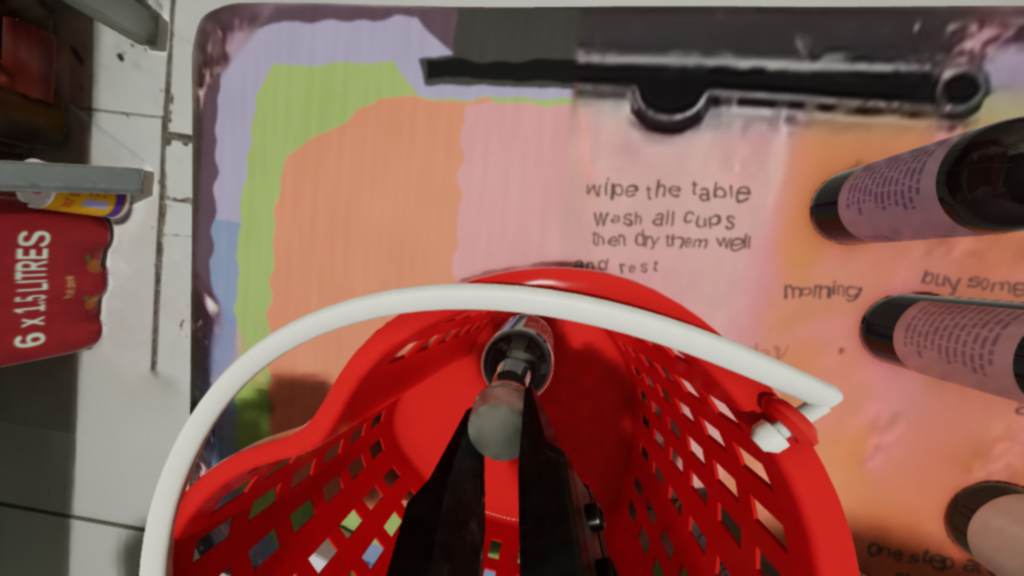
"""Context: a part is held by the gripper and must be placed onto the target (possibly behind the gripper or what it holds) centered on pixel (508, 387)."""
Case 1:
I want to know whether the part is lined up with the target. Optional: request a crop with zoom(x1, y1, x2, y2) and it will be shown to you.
zoom(480, 340, 580, 440)
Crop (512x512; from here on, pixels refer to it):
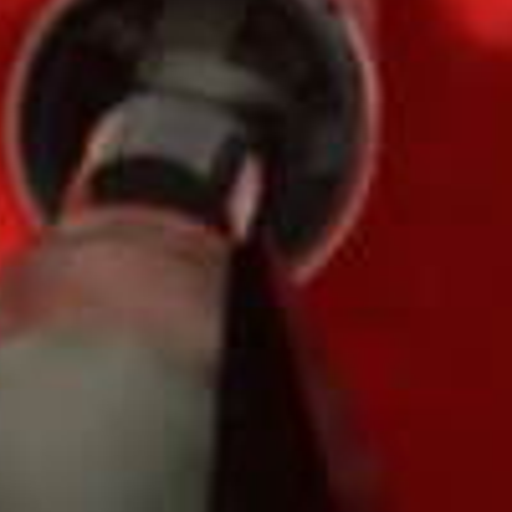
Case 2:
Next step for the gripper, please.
Swing the part's tail end 6.1° nearer to the camera, pivoting on its leading end. Move the part 1.8 mm to the left and 2.2 mm nearer to the camera. Then slide it straight on.
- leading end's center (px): x=139, y=341
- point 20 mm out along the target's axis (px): x=103, y=364
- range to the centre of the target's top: 12.8 cm
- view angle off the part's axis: 32.7°
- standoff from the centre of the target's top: 10.9 mm
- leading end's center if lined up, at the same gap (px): x=125, y=304
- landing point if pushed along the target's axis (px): x=159, y=278
